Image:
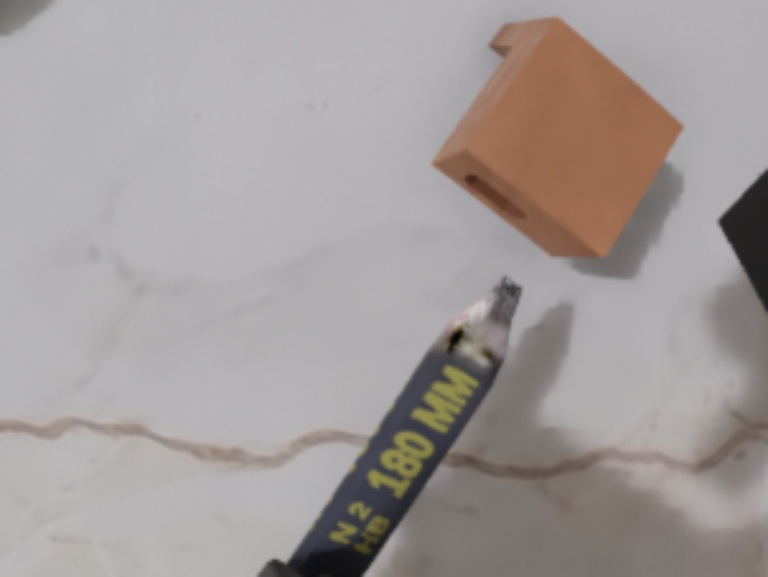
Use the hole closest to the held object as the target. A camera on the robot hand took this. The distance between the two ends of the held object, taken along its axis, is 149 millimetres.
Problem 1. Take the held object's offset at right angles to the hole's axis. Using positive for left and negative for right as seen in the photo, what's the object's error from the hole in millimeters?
-12 mm

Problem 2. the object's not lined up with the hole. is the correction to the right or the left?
to the left

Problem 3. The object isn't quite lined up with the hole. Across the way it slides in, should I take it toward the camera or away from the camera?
away

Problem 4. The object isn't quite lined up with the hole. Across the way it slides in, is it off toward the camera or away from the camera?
toward
